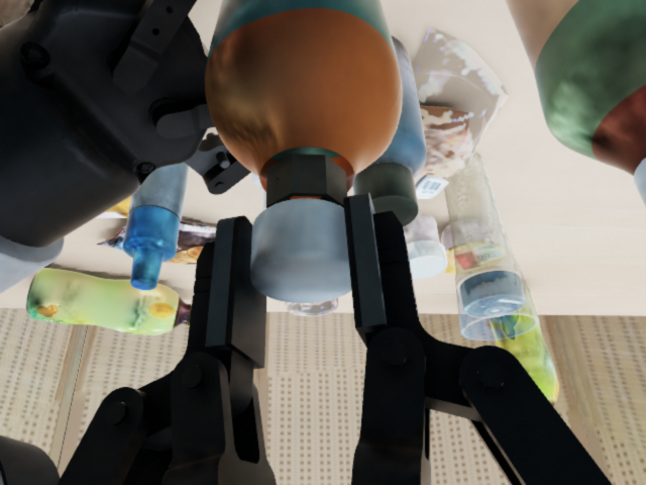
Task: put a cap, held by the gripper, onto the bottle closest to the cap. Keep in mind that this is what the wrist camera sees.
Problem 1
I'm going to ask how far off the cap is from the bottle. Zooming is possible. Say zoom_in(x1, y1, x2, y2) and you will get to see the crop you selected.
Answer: zoom_in(210, 140, 380, 310)
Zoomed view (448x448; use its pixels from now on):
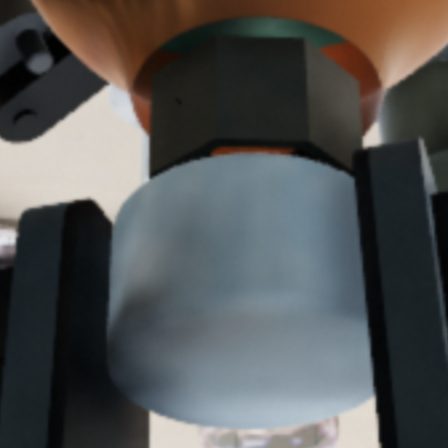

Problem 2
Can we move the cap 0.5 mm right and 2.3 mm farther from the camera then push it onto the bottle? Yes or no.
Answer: No. That move goes the wrong way. Move the cap 0.5 mm right and 2.3 mm closer to the camera. Then push it straight on.

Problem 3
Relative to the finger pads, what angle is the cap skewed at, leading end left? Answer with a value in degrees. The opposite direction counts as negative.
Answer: 0.2

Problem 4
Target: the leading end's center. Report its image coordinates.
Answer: (251, 230)

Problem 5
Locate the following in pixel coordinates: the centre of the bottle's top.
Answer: (255, 203)

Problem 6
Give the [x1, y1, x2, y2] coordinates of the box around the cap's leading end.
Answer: [112, 148, 388, 298]

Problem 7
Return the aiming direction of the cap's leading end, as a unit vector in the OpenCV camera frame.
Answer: [-0.04, -0.85, 0.52]

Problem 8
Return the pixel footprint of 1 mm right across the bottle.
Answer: 9.4

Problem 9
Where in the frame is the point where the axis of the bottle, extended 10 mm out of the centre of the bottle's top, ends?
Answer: (257, 284)

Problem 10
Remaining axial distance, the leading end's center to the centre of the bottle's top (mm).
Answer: 1.9 mm

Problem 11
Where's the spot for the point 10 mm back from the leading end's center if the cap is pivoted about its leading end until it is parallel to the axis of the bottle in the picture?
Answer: (252, 311)

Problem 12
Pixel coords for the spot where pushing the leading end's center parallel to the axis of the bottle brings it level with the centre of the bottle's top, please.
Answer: (250, 215)
